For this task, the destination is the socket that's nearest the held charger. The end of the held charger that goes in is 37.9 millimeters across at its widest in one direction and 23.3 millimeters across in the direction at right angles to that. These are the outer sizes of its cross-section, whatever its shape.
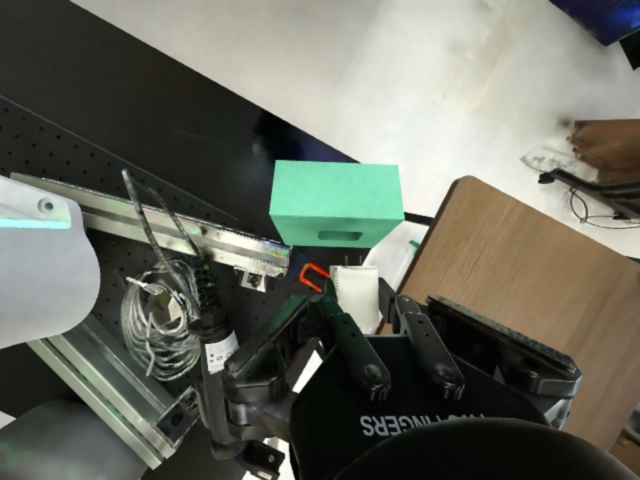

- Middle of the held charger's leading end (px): [352, 255]
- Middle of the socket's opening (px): [339, 236]
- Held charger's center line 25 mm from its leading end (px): [353, 284]
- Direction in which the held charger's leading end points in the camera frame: [0.01, -0.99, 0.13]
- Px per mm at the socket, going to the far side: 0.3
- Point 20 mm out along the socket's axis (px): [339, 255]
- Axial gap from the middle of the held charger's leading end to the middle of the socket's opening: 23.1 mm
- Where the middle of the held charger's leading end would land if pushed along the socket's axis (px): [352, 231]
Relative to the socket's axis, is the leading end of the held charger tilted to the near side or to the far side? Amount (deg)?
11° to the near side
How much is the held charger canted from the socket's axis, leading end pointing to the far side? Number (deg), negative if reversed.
-11
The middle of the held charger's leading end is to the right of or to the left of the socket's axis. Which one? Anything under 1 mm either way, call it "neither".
Right
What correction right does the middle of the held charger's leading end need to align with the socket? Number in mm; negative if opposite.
-11.9
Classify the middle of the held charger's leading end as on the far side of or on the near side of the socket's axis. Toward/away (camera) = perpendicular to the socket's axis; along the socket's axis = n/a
Near side
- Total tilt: 11°
